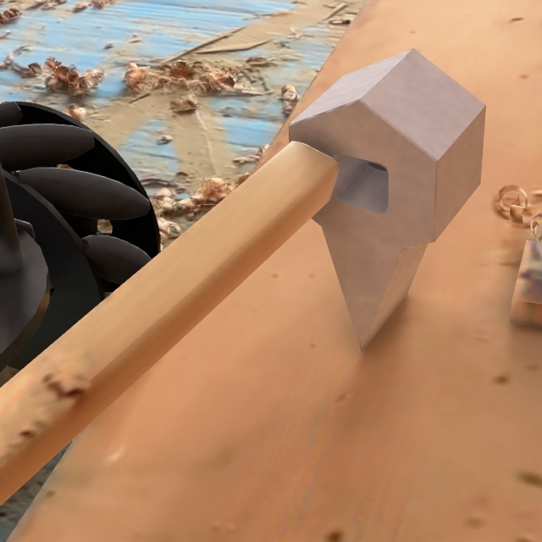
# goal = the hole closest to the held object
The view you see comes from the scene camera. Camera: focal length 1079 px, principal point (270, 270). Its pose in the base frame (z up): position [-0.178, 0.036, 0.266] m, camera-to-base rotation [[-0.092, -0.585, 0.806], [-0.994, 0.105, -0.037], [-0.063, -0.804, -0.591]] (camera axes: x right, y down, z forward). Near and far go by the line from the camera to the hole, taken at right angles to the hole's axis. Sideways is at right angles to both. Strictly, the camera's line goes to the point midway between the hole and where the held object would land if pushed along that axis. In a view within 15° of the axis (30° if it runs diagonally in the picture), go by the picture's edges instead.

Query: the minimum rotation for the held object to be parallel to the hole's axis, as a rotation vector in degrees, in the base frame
[-3, -4, -2]
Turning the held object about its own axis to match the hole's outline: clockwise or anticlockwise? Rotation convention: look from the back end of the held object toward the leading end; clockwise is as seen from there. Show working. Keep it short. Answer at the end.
Across its leading end, its midline runs from (290, 157) to (336, 181)
Matched to the hole, that would run from (289, 163) to (337, 174)
So it's rolled about 16° clockwise
=> anticlockwise
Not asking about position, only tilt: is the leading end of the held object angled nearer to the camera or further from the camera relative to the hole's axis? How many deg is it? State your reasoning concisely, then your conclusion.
Leading end at (313, 169)
50 mm back along its center line: (236, 237)
If it were straight, that would be at (233, 247)
The difference has a component of 9.0 px nearer to the camera
At about 2.24 px/mm, that's 9.0 / 2.24 = 4.0 mm
Its back end leans asin(4.0 / 50) = 5° that way, so its leading end points further from the camera
=> 5° further
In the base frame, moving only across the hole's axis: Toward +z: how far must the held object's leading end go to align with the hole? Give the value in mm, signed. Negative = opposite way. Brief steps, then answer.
Move to the right ≈ 14.6 mm, along [-0.46, -0.64, -0.62]
Move further from the camera ≈ -5.0 mm, along [0.36, 0.50, -0.79]
z: 14.6 × -0.62 + -5.0 × -0.79 = -5.1 mm
=> -5.1
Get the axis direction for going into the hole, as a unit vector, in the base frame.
[0.81, -0.59, 0.00]
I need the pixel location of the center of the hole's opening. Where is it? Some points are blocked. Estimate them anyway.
(360, 183)
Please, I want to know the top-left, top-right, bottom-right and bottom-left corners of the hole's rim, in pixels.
(332, 151), (388, 165), (388, 215), (333, 201)
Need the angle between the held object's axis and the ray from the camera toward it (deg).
38
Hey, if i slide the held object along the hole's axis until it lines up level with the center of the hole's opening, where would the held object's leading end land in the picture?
(321, 161)
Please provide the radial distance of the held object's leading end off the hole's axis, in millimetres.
15.4
